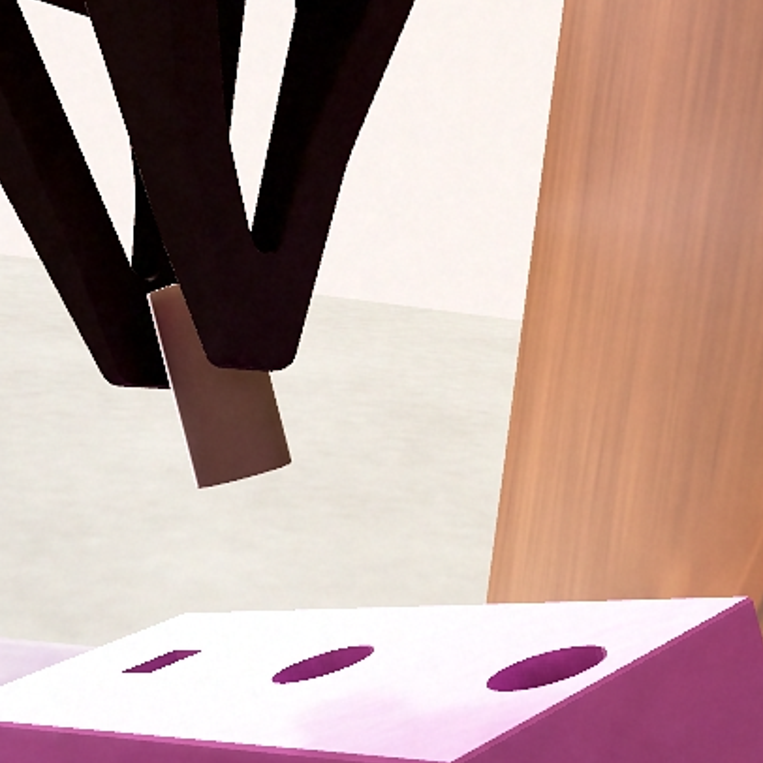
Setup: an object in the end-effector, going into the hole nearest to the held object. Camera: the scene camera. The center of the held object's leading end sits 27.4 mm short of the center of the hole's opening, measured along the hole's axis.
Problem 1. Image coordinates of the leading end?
(244,475)
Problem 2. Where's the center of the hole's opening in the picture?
(323,663)
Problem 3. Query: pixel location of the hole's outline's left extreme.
(271,680)
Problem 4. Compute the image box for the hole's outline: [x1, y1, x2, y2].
[271, 644, 375, 683]
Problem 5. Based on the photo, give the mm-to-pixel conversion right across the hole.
7.5
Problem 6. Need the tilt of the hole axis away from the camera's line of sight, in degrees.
78°
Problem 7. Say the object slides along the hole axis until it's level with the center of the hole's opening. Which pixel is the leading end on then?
(296,669)
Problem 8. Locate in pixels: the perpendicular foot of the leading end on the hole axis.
(271,469)
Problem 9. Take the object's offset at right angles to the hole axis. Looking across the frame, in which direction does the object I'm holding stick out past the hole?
To the left.
